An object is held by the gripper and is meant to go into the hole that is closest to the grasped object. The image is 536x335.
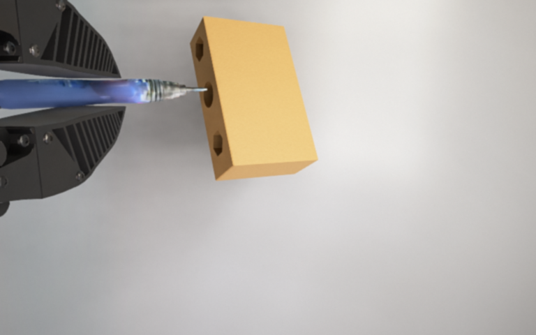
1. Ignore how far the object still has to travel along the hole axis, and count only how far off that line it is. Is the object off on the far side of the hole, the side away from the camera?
No

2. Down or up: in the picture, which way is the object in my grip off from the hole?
up

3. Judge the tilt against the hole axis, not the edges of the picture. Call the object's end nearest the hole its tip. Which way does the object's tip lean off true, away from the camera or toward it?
Toward

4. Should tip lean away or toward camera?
away

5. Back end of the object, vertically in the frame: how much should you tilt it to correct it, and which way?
3.1°, up

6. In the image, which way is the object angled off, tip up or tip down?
Tip up
